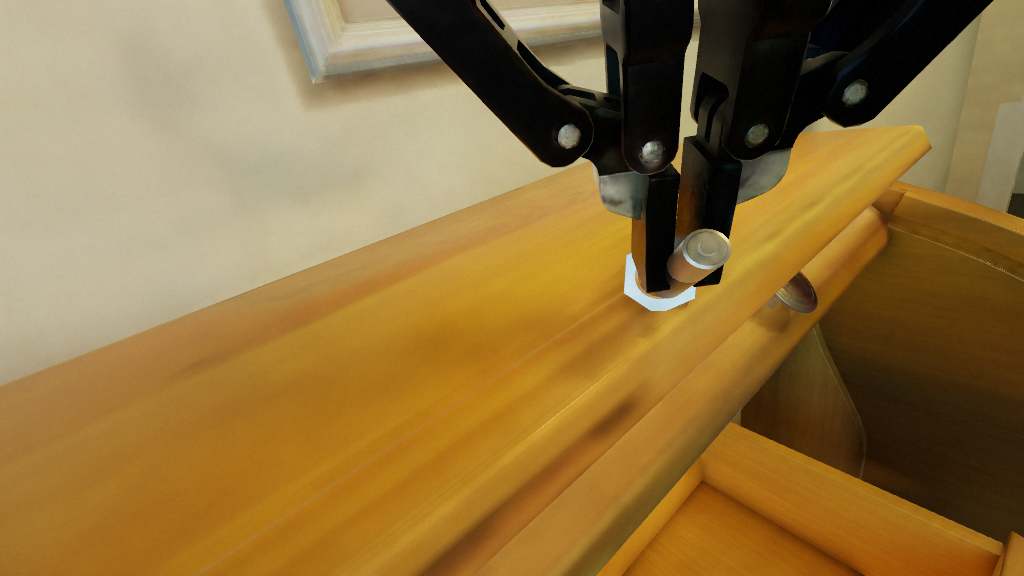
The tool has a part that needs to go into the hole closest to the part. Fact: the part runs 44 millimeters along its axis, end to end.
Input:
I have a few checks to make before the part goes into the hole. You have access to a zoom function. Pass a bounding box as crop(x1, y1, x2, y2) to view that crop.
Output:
crop(590, 200, 730, 340)
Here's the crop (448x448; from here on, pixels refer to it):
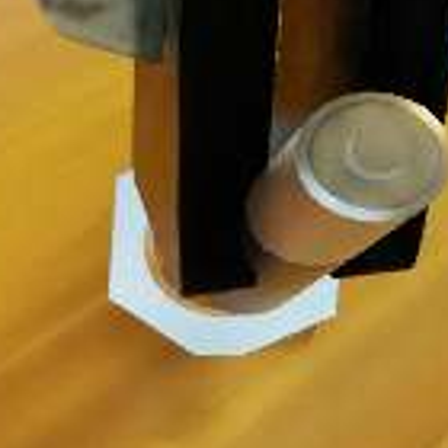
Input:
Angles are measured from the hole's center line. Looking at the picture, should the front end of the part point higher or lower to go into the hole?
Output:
higher
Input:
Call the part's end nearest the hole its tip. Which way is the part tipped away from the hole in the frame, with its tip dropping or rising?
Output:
dropping
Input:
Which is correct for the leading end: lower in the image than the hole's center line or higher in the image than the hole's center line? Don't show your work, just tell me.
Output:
Lower
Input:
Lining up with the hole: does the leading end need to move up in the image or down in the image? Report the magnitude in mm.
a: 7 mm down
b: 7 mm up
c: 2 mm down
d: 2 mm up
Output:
d
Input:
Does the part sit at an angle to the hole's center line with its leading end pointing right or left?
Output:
Left
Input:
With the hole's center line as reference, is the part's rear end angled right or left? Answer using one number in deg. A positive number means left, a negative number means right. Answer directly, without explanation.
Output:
-10.0
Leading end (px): [245, 270]
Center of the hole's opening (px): [223, 244]
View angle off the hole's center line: 2.5°
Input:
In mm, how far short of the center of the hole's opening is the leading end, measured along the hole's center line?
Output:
Unclear from nearly end-on: probably 0 to 8 mm. A look from the side would settle it.
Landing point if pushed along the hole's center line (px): [244, 267]
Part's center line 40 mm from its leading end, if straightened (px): [259, 302]
